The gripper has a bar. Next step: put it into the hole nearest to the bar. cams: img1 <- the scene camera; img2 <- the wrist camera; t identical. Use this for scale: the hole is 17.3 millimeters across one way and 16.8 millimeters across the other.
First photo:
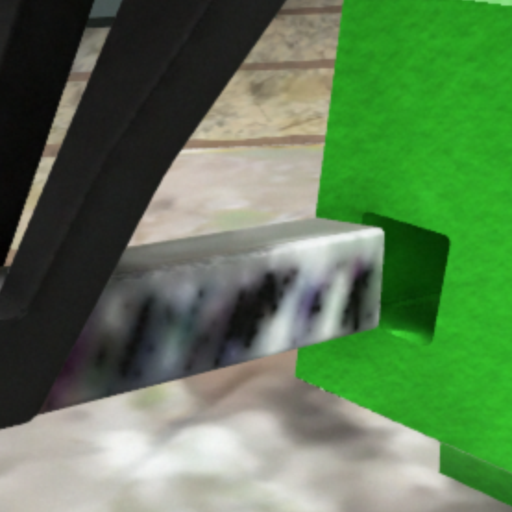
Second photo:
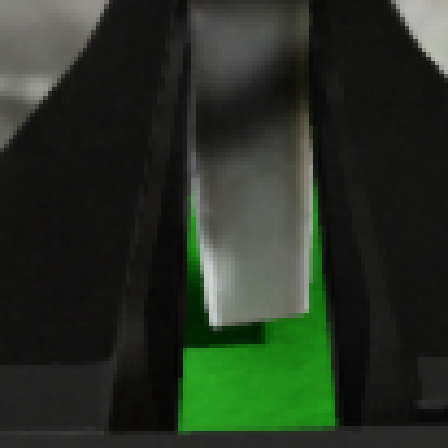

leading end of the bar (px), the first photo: (348, 271)
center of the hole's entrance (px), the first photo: (397, 278)
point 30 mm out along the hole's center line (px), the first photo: (257, 307)
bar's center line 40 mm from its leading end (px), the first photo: (148, 314)
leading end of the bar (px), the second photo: (252, 279)
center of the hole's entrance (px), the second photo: (215, 294)
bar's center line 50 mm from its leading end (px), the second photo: (243, 77)
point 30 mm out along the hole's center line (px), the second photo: (206, 190)
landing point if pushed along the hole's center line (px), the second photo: (252, 294)
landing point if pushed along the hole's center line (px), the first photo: (368, 267)
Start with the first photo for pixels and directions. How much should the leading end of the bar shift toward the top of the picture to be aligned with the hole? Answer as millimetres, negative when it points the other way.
-2.6
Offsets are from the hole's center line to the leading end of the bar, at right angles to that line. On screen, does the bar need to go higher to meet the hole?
No
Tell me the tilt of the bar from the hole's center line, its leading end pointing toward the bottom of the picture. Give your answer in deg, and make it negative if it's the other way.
-1
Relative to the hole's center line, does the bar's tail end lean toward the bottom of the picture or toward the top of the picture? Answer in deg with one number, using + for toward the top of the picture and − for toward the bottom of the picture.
-1
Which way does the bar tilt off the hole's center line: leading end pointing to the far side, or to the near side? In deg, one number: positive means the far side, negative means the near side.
0
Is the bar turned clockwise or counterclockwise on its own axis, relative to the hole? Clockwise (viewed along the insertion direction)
counterclockwise
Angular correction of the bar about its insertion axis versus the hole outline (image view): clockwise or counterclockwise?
clockwise
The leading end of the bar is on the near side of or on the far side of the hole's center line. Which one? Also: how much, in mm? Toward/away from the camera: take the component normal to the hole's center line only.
far side, 5.2 mm
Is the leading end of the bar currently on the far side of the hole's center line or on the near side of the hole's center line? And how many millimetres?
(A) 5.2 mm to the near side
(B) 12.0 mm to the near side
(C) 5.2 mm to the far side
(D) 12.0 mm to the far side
C
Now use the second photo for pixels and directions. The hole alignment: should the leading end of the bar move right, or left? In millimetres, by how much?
left, 5.8 mm
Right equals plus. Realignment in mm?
-5.8 mm
